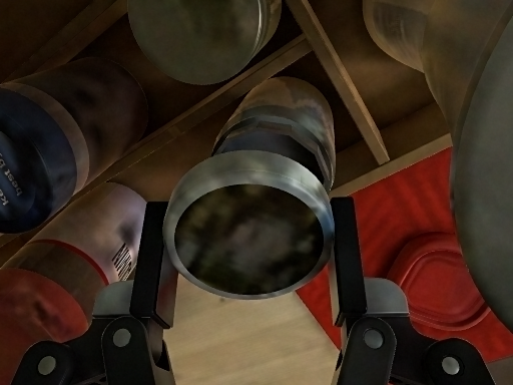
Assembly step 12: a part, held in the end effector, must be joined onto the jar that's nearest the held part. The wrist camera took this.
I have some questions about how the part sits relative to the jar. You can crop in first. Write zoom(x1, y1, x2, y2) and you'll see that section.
zoom(110, 60, 410, 360)
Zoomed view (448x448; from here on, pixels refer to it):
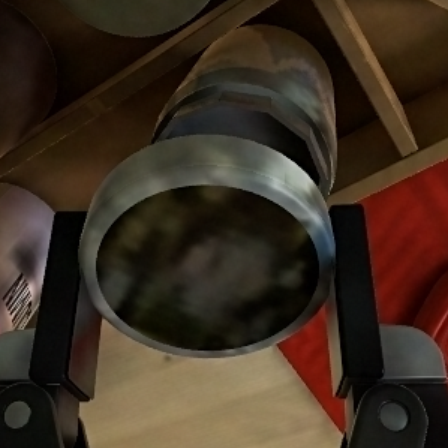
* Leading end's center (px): (209, 239)
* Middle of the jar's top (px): (234, 188)
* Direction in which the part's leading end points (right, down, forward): [0.00, -0.60, 0.80]
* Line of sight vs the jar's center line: 28°
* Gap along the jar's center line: 29 mm
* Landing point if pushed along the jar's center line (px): (226, 181)
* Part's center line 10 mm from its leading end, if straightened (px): (201, 263)
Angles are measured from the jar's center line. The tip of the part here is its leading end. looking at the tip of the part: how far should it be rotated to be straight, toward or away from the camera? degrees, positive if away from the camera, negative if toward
+7°
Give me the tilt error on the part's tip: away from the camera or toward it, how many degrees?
Toward the camera, 7°
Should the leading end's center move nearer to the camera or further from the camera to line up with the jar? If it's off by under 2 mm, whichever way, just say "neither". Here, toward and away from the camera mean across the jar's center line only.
neither
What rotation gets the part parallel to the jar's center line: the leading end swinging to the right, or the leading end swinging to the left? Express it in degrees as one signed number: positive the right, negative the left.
10
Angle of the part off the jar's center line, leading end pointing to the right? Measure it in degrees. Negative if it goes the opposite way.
-10
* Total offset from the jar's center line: 3 mm
